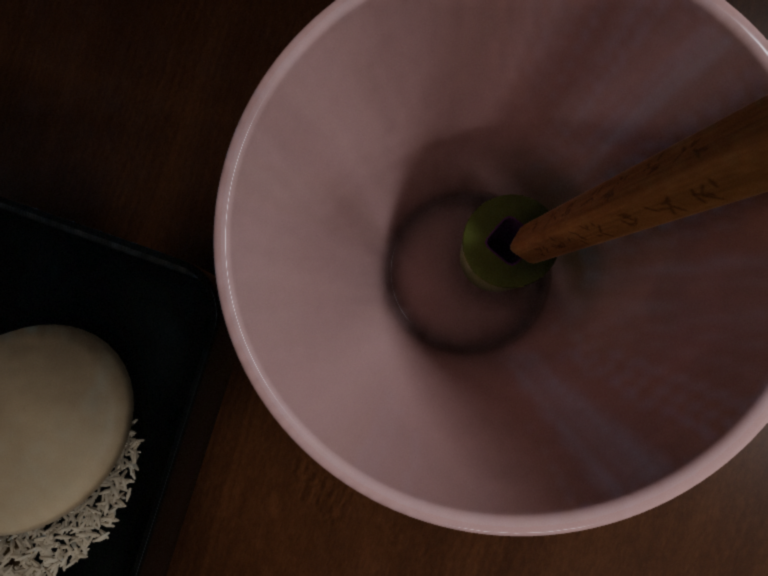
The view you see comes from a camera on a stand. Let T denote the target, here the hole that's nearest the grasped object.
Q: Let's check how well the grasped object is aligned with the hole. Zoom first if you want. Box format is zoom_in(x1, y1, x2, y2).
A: zoom_in(470, 160, 640, 330)
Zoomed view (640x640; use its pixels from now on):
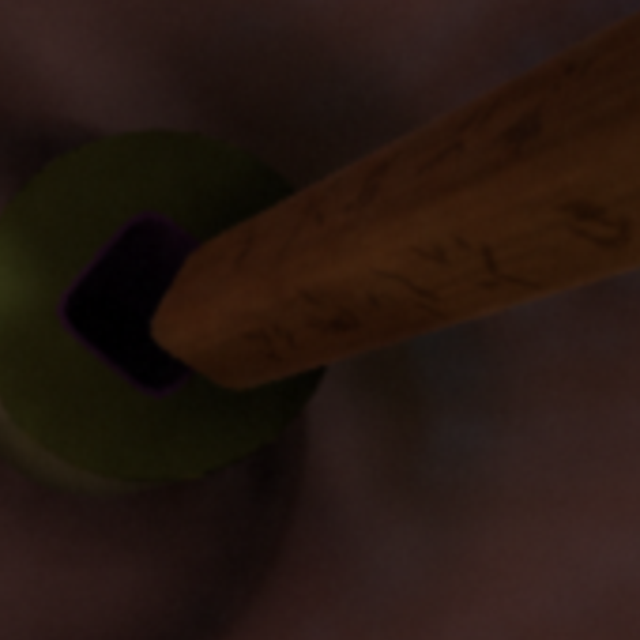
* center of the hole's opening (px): (153, 303)
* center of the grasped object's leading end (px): (216, 319)
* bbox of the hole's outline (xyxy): [52, 206, 255, 401]
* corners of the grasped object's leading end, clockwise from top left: (195, 237), (294, 302), (237, 401), (137, 337)
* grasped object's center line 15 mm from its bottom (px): (355, 260)
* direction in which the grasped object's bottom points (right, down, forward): [-0.10, 0.08, 0.99]
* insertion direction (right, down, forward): [0.17, 0.03, 0.99]

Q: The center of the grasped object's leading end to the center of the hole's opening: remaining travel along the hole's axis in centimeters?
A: Unclear when looking along the axis: roughly 0.20 to 1.30 cm. A side view would settle it.
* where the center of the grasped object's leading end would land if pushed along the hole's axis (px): (200, 331)

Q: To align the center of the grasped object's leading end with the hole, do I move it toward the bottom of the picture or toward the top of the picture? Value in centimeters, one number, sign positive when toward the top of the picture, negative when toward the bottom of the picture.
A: 0.18

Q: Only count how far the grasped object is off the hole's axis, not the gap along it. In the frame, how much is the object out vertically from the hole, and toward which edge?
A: 1.8 mm, toward the bottom edge

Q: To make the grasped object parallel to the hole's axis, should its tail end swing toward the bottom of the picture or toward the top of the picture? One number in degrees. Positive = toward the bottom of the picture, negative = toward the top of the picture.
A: 3

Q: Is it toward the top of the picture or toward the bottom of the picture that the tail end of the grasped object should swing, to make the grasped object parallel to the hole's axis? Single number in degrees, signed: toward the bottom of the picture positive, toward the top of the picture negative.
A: 3

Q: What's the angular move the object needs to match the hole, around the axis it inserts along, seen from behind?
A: 10 degrees clockwise

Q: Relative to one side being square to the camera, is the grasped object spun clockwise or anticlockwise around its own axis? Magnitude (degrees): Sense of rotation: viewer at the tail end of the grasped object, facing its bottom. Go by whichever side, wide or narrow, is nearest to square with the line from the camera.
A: 35° anticlockwise

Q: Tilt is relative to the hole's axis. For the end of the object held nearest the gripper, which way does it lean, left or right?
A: right
